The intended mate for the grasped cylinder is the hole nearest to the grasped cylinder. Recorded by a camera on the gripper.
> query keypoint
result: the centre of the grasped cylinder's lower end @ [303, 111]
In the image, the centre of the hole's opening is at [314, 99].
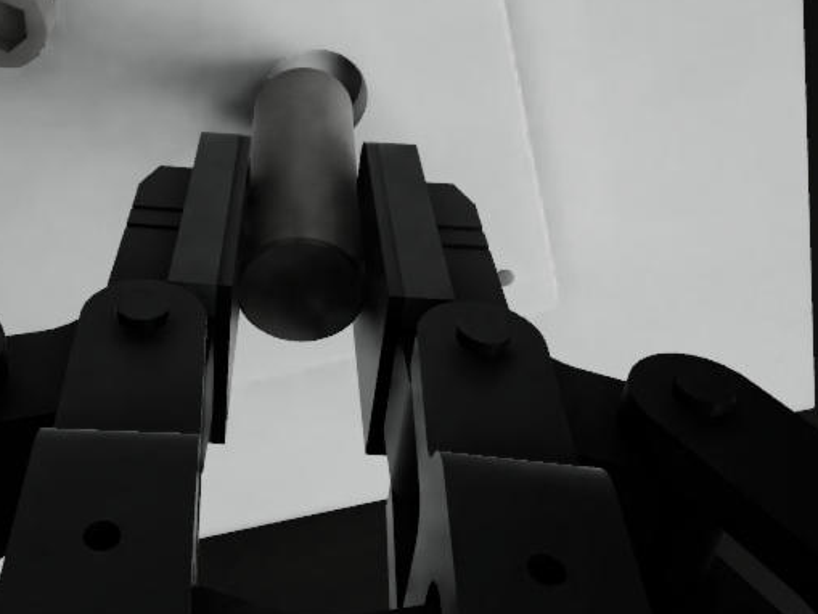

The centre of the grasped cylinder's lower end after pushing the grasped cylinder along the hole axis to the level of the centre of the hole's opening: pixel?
[302, 102]

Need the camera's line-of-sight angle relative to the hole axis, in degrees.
24°

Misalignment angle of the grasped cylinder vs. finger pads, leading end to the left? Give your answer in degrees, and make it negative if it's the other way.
0

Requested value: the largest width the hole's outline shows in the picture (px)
105 px

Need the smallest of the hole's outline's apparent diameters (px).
94 px

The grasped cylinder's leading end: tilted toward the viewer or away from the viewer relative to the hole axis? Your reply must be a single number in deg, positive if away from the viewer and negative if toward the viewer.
-1

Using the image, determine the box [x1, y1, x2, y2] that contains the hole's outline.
[262, 49, 366, 145]

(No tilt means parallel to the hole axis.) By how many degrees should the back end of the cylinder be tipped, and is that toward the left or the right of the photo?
4°, toward the right.

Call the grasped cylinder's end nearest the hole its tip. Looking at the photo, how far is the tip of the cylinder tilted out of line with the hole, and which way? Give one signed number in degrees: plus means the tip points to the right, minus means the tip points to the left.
4°

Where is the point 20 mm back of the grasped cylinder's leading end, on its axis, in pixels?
[302, 172]

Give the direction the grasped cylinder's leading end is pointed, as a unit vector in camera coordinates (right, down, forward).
[0.08, -0.54, 0.84]

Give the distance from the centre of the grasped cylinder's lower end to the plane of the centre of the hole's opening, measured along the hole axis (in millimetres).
3.3 mm
